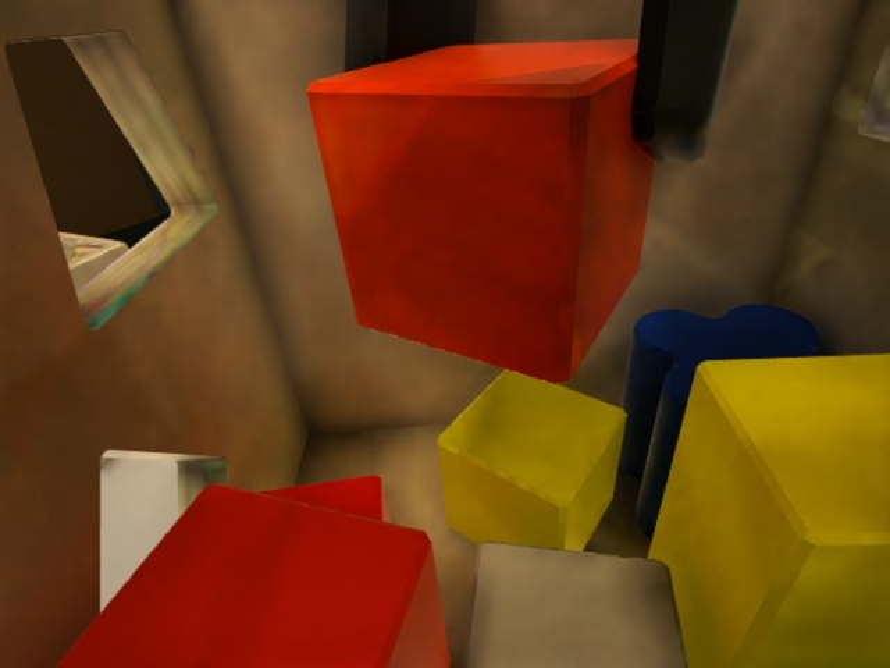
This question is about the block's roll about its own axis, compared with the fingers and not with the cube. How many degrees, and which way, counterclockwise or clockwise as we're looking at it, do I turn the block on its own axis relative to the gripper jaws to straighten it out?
3.6 degrees counterclockwise

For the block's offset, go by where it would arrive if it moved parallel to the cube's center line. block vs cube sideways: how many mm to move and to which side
5.0 mm, right

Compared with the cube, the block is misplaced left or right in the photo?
Left

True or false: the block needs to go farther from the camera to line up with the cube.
True

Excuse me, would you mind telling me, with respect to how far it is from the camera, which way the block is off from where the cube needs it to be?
Too near the camera

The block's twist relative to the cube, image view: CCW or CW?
CCW
